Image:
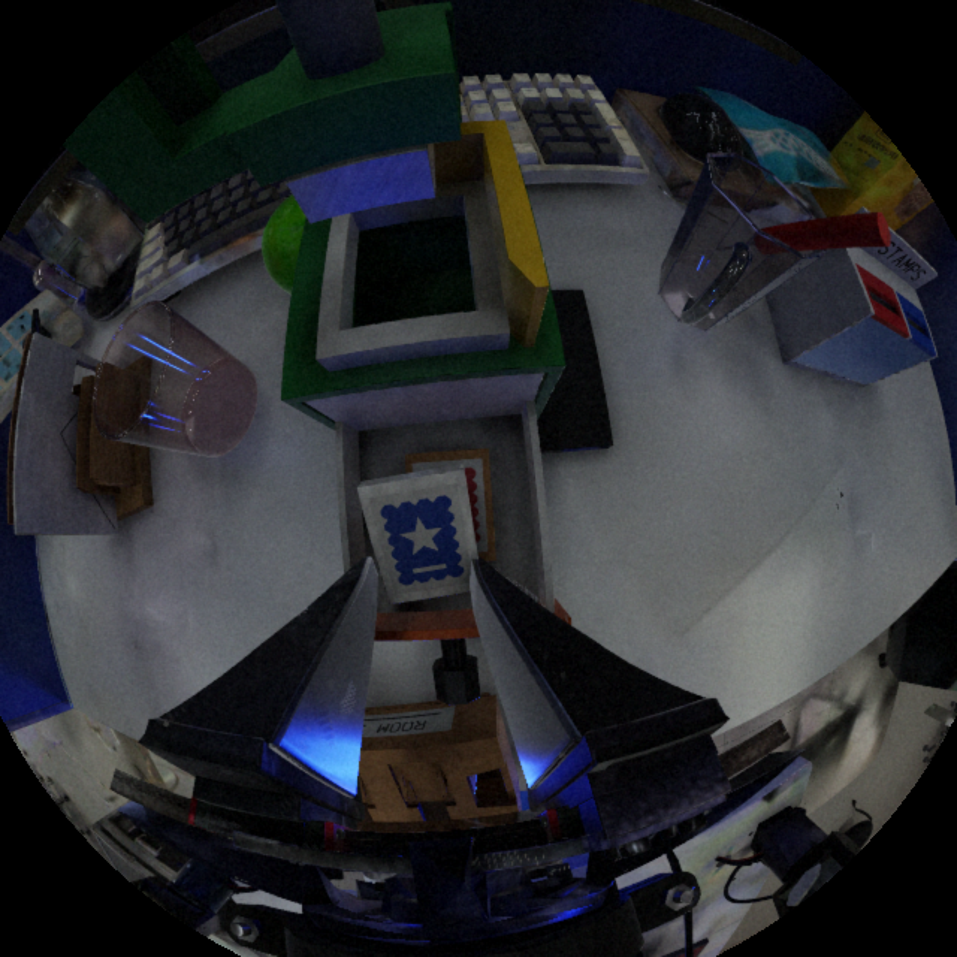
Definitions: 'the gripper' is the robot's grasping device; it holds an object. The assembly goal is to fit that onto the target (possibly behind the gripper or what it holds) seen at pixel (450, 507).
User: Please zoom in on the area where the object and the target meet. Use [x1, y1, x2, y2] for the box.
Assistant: [290, 400, 540, 650]
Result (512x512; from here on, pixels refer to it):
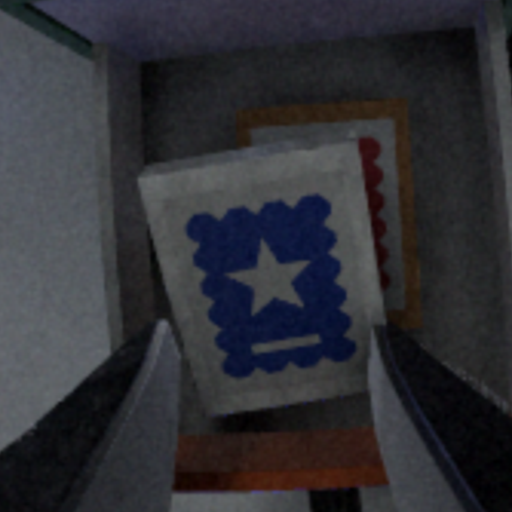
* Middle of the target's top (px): (328, 218)
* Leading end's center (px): (273, 274)
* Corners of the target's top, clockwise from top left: (237, 107), (410, 97), (423, 330), (247, 337)
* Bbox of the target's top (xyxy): [237, 97, 423, 337]
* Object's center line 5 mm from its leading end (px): (273, 288)
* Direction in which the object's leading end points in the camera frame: [-0.13, -0.30, 0.95]
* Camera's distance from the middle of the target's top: 13.4 cm
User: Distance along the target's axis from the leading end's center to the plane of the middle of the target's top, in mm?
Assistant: Hard to tell when looking along the axis: roughly 14 to 28 mm. A side view would settle it.
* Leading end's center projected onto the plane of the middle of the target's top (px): (291, 268)
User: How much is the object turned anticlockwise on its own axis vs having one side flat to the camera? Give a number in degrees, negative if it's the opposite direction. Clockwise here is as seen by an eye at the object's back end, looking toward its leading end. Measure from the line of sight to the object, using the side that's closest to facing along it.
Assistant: 12.1
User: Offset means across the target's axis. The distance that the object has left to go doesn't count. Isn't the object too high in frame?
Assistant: No
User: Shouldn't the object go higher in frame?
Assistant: Yes
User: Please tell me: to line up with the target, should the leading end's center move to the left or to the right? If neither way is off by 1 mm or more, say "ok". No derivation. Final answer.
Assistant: Right
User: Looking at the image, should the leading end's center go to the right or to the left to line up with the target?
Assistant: Right
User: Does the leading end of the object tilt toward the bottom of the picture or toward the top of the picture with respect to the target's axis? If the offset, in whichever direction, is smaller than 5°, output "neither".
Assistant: Up
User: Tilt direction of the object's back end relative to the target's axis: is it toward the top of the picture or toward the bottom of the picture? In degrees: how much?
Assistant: 22.8° down
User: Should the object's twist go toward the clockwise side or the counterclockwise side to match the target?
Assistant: clockwise
